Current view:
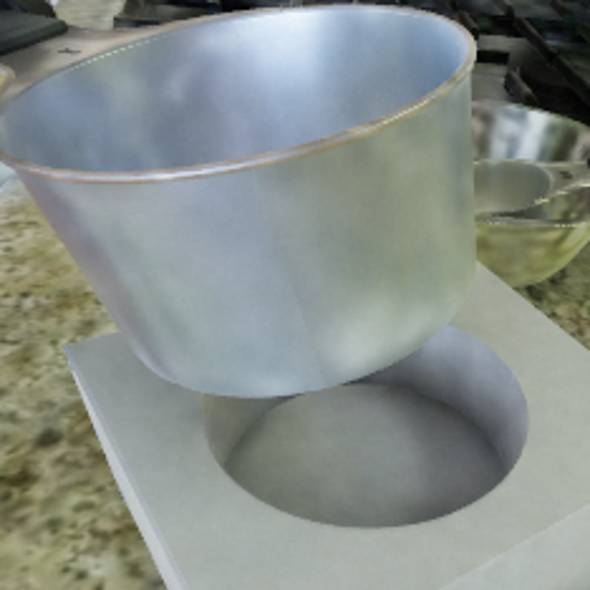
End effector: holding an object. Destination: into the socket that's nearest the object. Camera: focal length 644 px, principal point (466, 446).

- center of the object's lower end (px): (307, 287)
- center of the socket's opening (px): (371, 399)
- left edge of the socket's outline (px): (202, 399)
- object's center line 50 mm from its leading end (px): (232, 46)
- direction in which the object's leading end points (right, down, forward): [0.09, 0.68, 0.72]
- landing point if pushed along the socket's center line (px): (312, 380)

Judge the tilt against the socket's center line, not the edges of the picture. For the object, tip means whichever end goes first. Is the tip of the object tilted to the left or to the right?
The tip is tilted to the right.

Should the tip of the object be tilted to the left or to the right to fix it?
The tip should be tilted to the left.

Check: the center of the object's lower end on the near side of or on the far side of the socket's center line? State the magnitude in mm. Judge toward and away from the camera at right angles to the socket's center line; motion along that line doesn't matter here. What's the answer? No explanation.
far side, 7.4 mm

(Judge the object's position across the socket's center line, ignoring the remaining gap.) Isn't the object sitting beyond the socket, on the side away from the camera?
Yes
